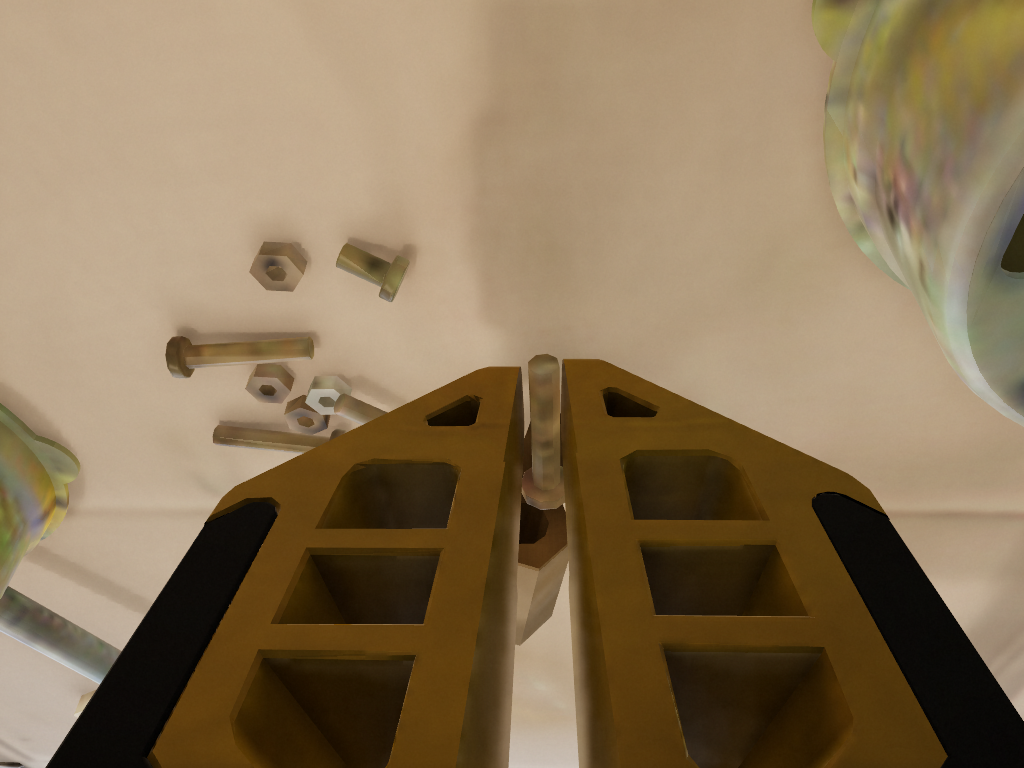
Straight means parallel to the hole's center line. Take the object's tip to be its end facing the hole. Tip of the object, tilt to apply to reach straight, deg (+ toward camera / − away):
-5°

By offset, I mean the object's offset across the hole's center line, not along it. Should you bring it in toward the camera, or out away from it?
Out away from it

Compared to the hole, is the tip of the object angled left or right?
Right.

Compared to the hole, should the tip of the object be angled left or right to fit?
Left.

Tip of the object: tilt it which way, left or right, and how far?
9° to the left

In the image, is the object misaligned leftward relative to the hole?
No

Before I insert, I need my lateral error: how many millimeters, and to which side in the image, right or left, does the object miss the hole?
2.1 mm, right
